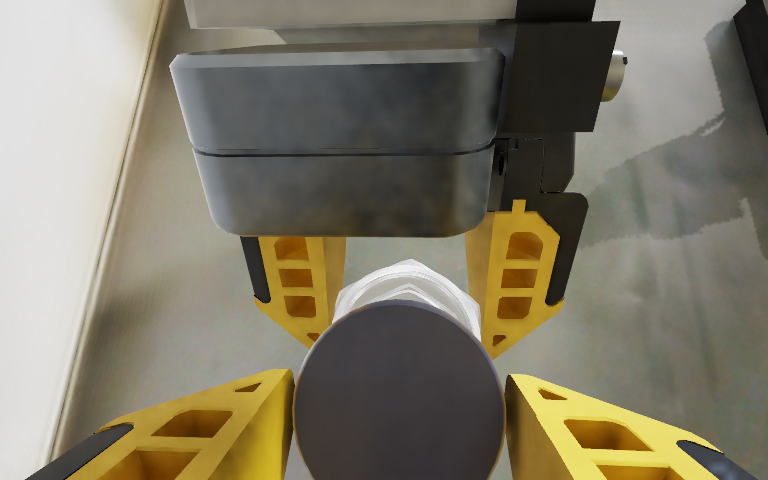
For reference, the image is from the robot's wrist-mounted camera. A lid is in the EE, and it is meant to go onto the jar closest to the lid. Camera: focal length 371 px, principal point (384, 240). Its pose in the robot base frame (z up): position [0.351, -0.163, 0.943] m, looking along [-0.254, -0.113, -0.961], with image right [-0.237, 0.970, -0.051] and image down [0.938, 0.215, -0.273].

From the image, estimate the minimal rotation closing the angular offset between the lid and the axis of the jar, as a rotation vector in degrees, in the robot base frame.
[0, -4, 0]
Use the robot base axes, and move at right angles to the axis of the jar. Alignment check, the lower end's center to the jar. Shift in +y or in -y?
-y
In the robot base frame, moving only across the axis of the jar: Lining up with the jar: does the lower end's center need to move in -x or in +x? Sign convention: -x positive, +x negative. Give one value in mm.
15.1
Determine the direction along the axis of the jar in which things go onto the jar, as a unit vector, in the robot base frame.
[0.00, 0.00, -1.00]
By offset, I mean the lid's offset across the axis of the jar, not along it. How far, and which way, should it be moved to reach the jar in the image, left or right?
1.8 mm right
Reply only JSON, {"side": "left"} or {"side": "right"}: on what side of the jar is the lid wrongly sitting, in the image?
{"side": "left"}
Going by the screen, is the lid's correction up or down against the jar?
The correction is up on the screen.
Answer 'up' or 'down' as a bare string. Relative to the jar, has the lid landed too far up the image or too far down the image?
down
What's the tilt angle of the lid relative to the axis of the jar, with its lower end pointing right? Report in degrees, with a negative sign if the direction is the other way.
1
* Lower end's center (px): (398, 400)
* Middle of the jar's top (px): (404, 339)
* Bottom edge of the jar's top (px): (405, 423)
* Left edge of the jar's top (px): (328, 339)
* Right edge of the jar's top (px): (481, 338)
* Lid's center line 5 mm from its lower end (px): (397, 405)
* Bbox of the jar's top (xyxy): [328, 265, 480, 422]
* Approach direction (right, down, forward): [0.05, 0.27, 0.96]
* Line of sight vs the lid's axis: 12°
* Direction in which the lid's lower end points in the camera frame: [0.07, 0.20, 0.98]
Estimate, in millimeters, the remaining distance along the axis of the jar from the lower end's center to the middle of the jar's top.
Hard to tell from nearly end-on: probably 0 to 12 mm. A look from the side would help.
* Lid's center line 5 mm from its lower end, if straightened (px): (398, 403)
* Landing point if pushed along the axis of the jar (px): (398, 395)
